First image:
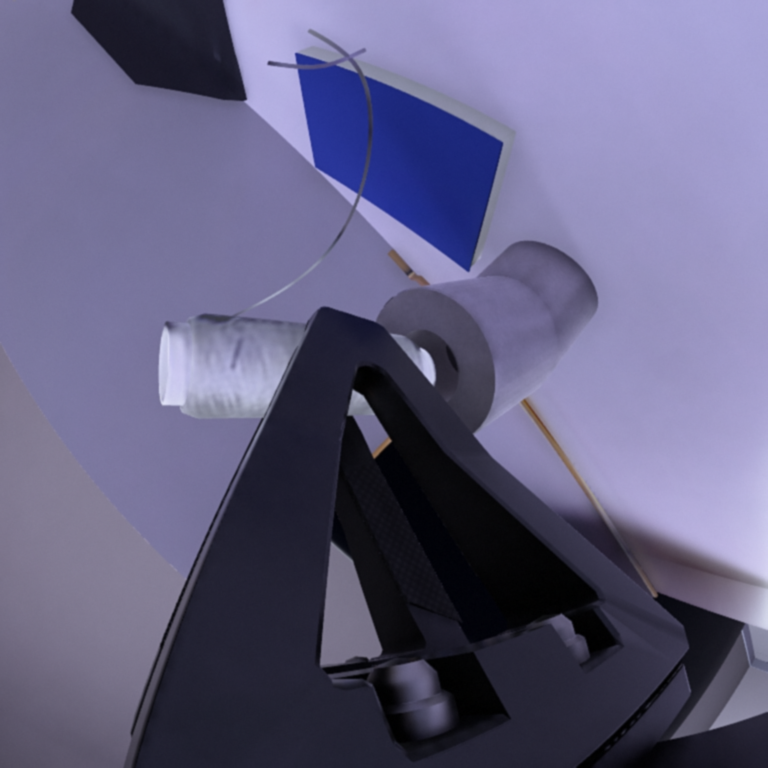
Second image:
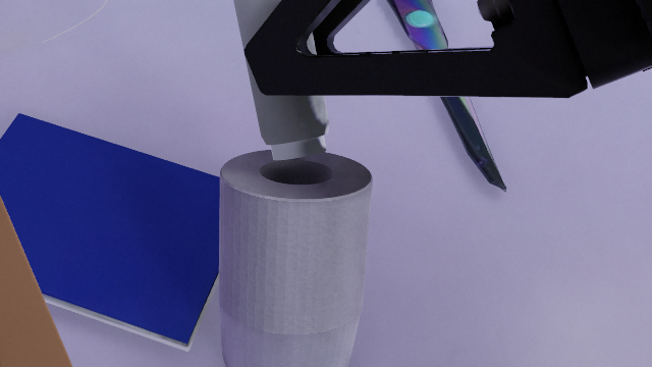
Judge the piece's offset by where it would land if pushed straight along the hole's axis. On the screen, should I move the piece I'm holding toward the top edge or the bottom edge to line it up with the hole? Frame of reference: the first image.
top
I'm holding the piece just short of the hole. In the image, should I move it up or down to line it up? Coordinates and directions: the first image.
up
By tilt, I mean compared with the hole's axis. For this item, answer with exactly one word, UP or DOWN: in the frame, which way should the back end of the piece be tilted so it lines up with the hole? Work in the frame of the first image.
DOWN
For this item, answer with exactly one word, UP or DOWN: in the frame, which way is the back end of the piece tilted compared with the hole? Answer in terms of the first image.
UP
